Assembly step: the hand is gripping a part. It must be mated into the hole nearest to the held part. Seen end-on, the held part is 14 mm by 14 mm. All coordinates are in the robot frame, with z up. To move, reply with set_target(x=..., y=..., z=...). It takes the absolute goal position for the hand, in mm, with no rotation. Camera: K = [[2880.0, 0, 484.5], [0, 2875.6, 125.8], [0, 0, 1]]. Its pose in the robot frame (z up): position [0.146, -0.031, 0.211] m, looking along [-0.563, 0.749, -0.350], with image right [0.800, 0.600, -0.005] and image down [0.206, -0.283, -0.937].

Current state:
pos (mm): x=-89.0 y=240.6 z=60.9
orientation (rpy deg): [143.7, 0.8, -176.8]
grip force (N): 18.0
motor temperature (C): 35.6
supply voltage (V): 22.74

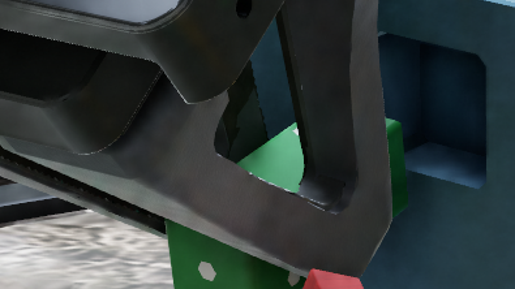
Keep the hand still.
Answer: set_target(x=-89.0, y=240.6, z=60.9)
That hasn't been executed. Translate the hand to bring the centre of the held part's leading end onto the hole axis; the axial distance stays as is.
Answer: set_target(x=-80.3, y=240.6, z=68.4)
